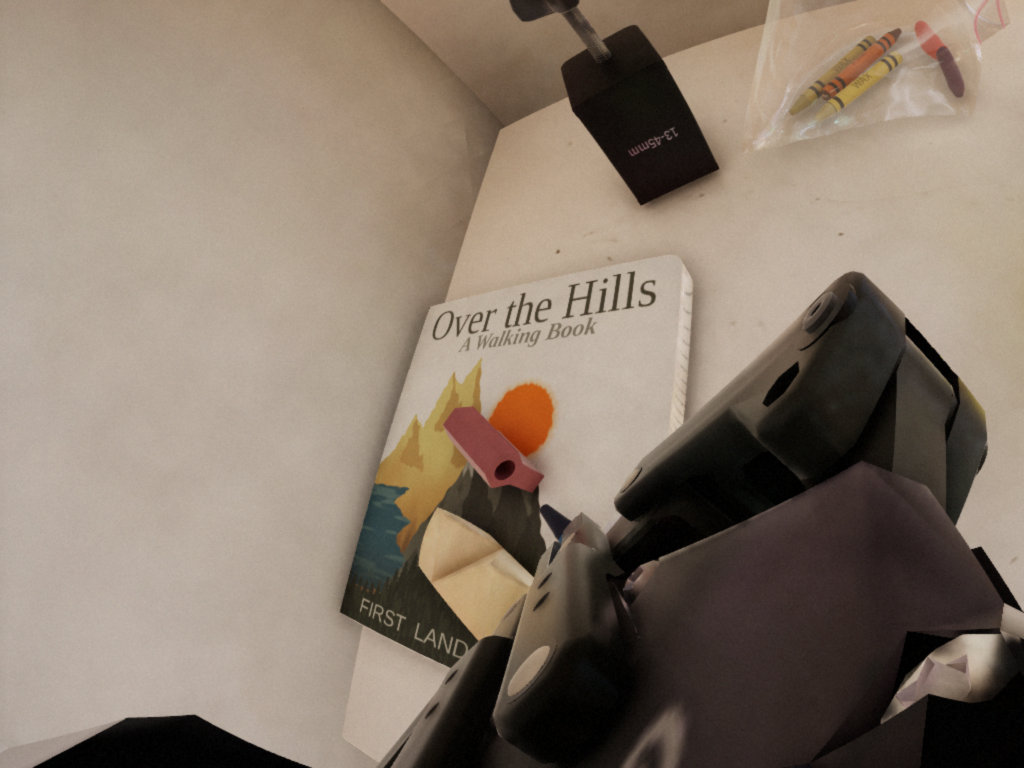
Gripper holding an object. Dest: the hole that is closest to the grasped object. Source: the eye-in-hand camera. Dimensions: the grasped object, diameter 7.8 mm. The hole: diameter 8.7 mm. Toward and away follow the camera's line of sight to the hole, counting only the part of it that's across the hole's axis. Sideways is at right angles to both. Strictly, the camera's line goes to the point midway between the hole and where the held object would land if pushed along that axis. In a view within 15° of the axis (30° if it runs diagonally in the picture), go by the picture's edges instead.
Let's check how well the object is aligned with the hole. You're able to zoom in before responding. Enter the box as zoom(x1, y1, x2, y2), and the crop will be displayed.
zoom(440, 420, 580, 560)
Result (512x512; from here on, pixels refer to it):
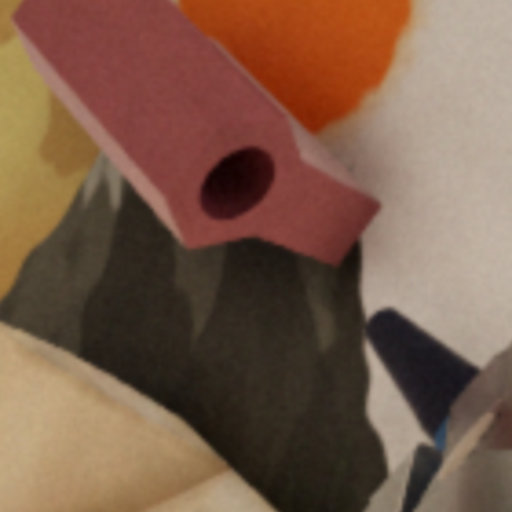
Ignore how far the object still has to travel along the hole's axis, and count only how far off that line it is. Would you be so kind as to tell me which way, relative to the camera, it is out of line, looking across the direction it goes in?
Toward the camera
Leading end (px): (377, 320)
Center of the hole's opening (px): (237, 184)
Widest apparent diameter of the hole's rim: 88 px
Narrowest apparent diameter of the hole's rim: 57 px
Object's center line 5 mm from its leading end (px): (412, 357)
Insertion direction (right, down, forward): [-0.53, -0.44, 0.73]
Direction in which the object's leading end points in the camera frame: [-0.56, -0.49, 0.67]
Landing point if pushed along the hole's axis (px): (206, 139)
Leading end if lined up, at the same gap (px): (405, 362)
